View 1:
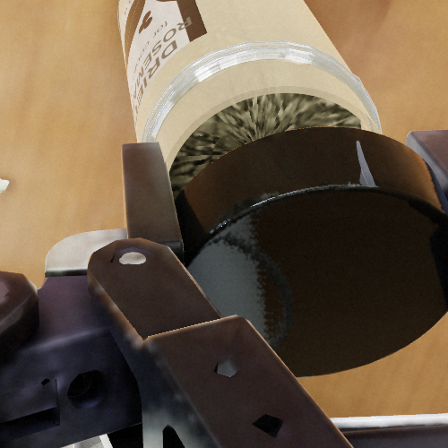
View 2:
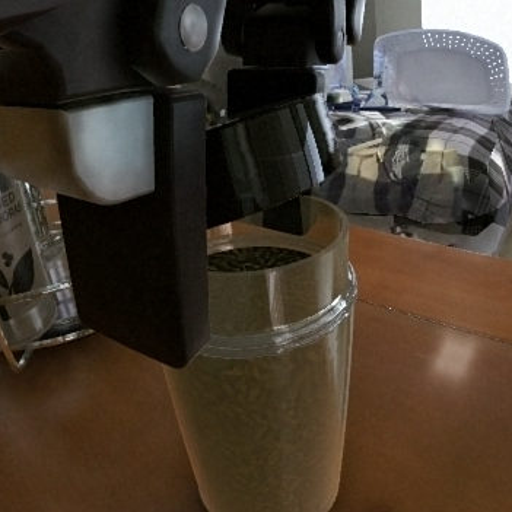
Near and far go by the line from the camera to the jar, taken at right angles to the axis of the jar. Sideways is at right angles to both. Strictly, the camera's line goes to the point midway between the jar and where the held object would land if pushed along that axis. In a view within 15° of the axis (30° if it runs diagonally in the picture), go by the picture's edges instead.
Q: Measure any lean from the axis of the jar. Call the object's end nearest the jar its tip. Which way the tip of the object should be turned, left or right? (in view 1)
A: It should be turned to the left.
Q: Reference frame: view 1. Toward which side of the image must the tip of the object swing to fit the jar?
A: Left
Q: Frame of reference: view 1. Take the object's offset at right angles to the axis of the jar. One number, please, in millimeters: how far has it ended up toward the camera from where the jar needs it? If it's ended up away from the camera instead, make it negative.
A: -3 mm
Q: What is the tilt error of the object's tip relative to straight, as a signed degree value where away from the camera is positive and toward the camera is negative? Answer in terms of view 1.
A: -13.6°
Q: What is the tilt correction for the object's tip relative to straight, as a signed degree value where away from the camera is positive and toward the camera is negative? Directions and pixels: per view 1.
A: +13.6°
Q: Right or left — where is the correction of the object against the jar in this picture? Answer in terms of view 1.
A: Left
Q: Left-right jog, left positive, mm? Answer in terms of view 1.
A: 2 mm
